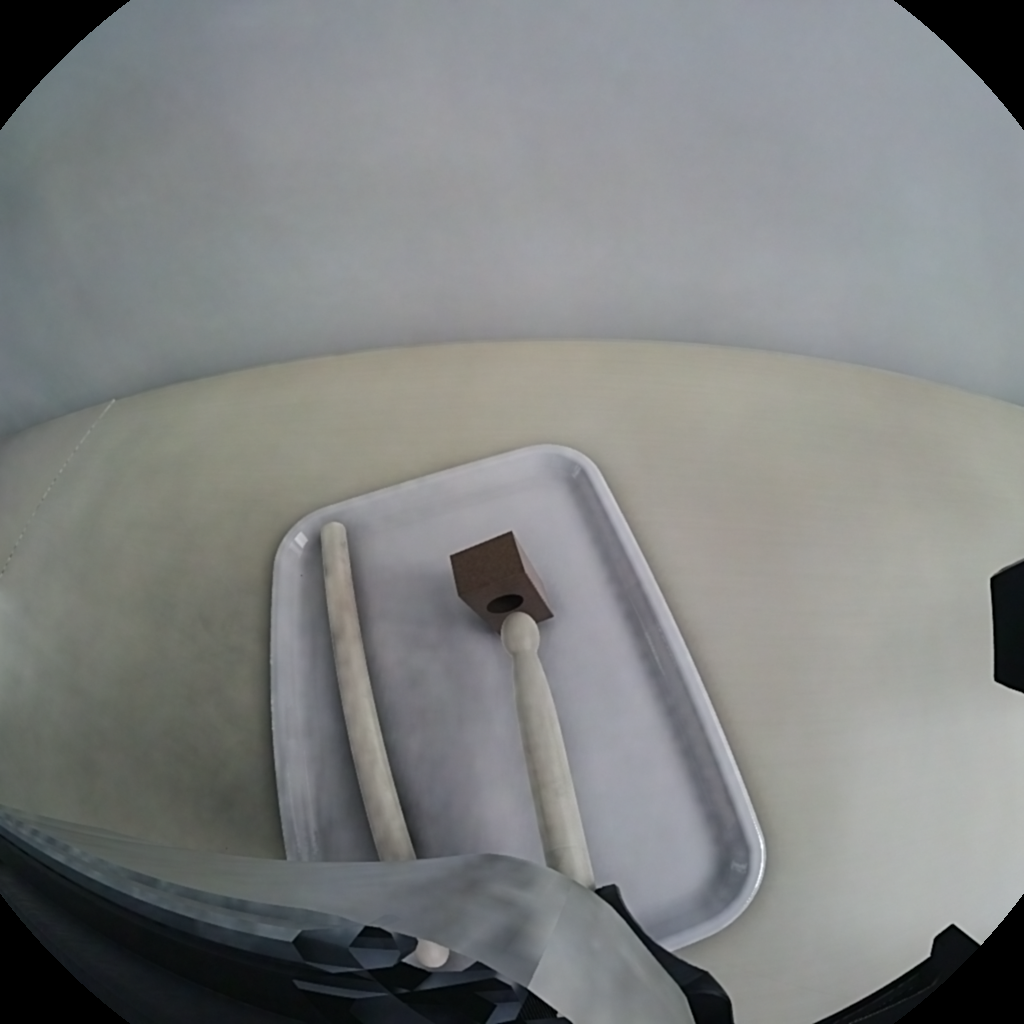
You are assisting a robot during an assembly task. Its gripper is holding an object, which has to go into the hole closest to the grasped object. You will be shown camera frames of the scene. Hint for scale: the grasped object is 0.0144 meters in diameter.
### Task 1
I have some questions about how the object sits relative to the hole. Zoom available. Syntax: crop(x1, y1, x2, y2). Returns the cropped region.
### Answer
crop(430, 580, 610, 760)
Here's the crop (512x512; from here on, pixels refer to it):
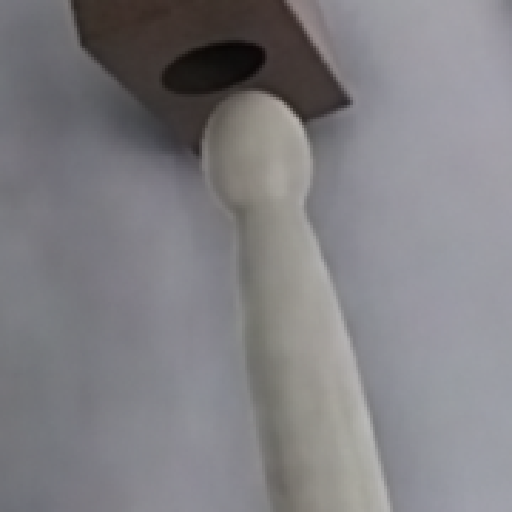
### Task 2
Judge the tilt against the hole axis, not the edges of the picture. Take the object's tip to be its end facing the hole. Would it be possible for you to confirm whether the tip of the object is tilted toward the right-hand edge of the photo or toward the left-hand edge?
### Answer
It is tilted toward the right-hand edge.
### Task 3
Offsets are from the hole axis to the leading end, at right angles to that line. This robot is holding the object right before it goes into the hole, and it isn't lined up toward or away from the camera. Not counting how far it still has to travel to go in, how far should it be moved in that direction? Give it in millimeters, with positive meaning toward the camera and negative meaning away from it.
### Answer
-3.1 mm
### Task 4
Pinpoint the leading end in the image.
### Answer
[243, 95]
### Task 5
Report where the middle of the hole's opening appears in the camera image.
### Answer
[213, 68]
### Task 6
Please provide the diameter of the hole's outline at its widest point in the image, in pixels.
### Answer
108 px
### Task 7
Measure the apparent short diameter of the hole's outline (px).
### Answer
48 px
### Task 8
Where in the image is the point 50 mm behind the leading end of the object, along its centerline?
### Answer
[317, 449]
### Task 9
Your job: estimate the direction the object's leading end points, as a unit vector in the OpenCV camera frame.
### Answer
[-0.17, -0.76, 0.62]
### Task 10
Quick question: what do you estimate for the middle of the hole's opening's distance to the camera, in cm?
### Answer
17.9 cm
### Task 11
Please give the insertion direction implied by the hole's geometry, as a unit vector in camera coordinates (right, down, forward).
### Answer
[-0.25, -0.75, 0.61]
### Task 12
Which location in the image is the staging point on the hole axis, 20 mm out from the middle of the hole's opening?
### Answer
[250, 195]
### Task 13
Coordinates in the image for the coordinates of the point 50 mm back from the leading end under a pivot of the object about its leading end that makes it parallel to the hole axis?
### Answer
[348, 442]
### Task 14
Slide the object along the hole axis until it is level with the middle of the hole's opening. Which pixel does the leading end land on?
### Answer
[231, 53]
